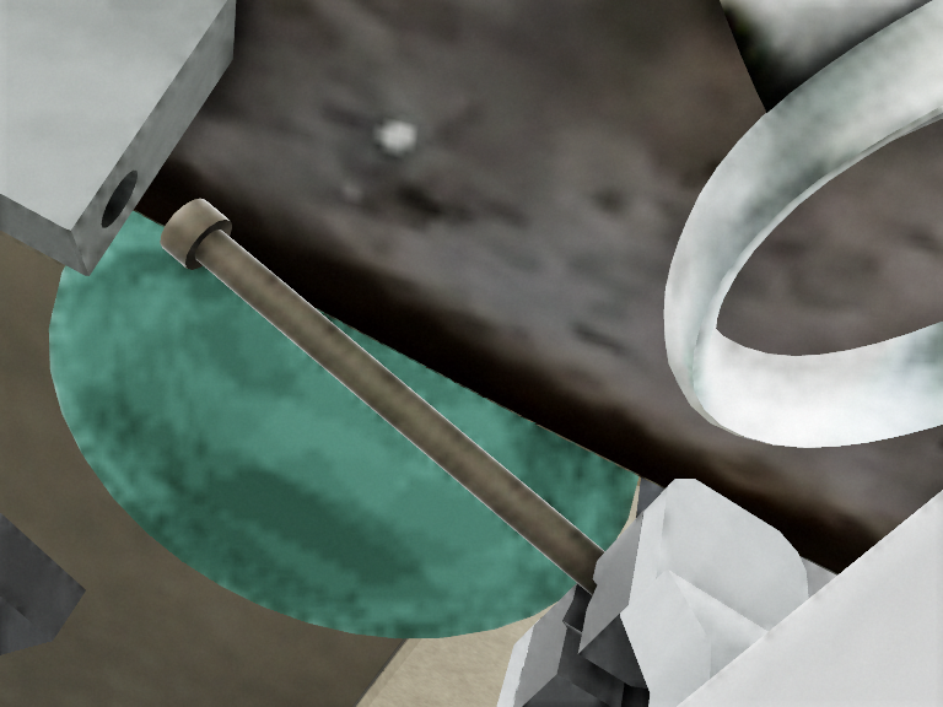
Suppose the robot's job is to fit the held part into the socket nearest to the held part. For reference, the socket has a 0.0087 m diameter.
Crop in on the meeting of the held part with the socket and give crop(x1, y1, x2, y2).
crop(0, 0, 460, 460)
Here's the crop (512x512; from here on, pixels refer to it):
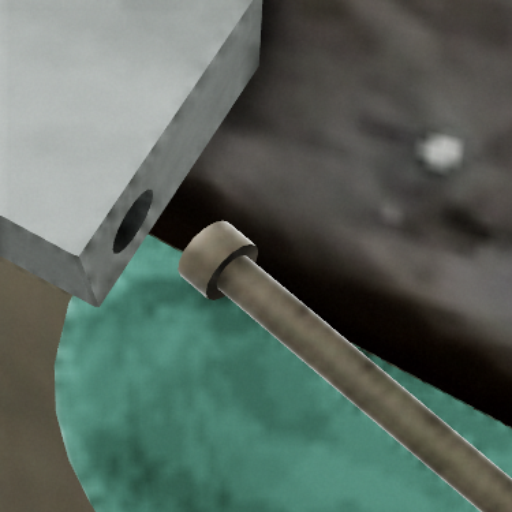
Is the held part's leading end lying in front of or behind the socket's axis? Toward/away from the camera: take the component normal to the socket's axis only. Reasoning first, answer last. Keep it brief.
Leading end at (204, 249), socket at (133, 221)
Gap along the axis ≈ 10.3 mm
Pushed straight in, it lands at (120, 202)
Its miss has a component of 21.0 px toward the viewer
Scale that way ≈ 2.33 px/mm
Offset = 21.0 / 2.33 = 9.0 mm
=> In front
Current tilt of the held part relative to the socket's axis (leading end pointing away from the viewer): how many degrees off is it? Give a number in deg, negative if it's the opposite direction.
14
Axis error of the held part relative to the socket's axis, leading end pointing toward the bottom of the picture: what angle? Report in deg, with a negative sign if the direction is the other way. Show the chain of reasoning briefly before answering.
Leading end at (204, 249)
30 mm back along its center line: (407, 420)
If it were straight, that would be at (440, 379)
The difference has a component of 50.4 px toward the bottom of the picture
At about 8.98 px/mm, that's 50.4 / 8.98 = 5.6 mm
Its rear end leans asin(5.6 / 30) = 11° that way, so its leading end points toward the top of the picture
=> -11
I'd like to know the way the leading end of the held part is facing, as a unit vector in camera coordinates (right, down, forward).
[-0.77, -0.63, 0.12]
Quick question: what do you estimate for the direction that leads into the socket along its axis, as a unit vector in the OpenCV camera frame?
[-0.87, -0.48, -0.13]
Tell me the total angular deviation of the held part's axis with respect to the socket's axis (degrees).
18
